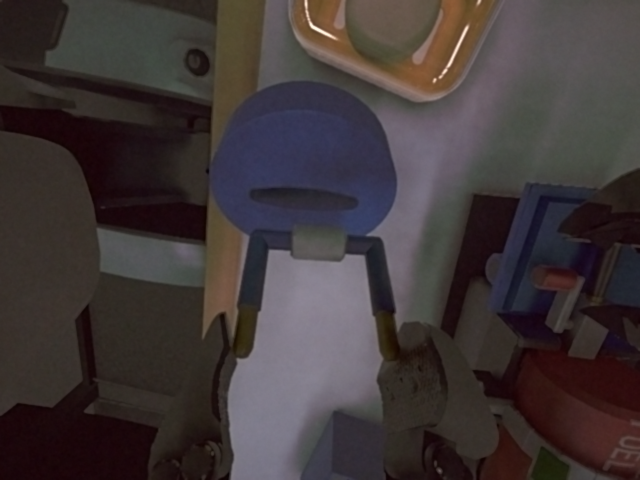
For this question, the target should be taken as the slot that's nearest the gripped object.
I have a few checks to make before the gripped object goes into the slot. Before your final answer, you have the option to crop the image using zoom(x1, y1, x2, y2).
zoom(160, 110, 440, 390)
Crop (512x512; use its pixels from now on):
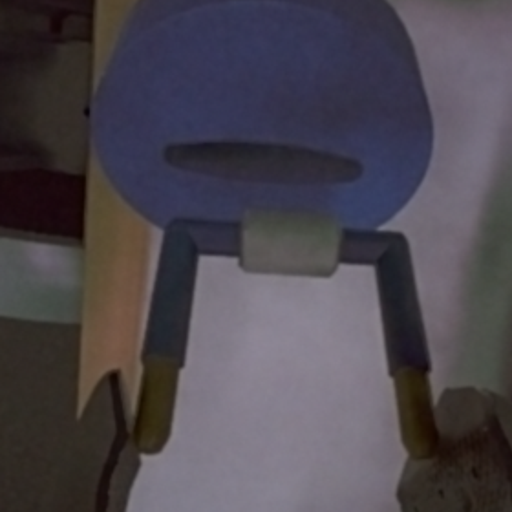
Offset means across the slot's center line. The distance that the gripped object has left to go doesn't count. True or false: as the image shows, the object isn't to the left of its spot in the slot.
True
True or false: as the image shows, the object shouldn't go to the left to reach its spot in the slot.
False
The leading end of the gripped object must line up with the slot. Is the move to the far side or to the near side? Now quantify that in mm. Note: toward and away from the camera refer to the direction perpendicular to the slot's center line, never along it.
12.6 mm to the far side
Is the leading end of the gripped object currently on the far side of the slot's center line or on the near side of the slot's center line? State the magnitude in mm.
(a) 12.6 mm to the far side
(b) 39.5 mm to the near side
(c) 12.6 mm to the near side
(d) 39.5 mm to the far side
c
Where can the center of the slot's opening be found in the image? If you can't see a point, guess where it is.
[264, 163]
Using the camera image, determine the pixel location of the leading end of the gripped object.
[288, 218]
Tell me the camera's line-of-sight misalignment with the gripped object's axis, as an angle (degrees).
50
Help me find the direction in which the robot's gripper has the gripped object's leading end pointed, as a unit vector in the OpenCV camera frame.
[-0.01, -0.79, 0.61]
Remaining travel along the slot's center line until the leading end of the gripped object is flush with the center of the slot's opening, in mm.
35.7 mm
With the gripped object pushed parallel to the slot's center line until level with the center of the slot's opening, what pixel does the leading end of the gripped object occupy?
[289, 137]
